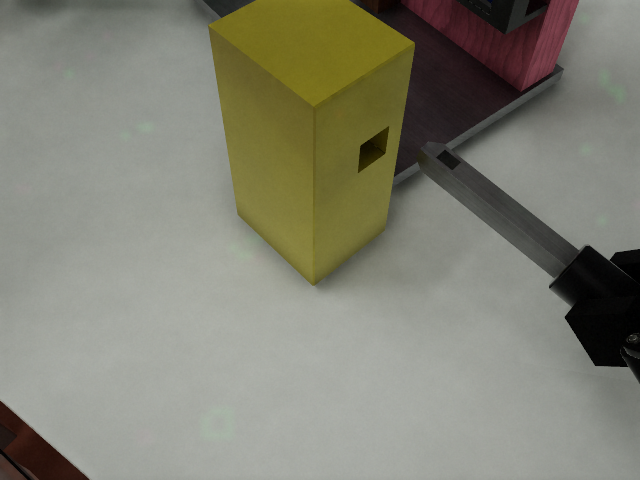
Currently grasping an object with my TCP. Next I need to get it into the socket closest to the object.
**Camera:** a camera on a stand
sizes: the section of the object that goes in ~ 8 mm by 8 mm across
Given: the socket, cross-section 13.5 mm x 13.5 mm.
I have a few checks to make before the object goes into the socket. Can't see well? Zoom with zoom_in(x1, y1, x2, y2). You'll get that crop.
zoom_in(310, 60, 500, 250)
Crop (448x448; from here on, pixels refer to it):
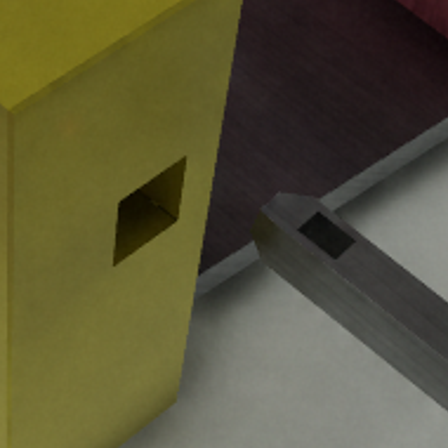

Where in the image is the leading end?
(265, 211)

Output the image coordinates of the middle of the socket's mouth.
(149, 211)

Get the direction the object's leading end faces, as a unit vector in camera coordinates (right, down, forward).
[-0.72, -0.64, 0.25]

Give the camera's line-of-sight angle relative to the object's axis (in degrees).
77

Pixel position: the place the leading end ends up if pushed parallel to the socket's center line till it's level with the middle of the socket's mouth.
(196, 161)

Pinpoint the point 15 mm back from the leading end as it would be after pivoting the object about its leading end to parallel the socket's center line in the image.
(348, 273)

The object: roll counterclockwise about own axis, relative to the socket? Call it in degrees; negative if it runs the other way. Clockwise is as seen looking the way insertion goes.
-2

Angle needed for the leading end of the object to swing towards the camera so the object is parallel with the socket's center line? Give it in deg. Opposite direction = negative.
-10

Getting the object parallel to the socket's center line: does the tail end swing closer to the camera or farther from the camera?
closer

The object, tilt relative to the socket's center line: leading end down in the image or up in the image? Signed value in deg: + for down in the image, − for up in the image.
-2

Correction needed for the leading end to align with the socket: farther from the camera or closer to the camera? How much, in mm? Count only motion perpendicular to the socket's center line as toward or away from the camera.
2 mm closer

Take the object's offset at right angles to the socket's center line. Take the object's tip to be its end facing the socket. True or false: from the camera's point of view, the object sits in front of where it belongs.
False
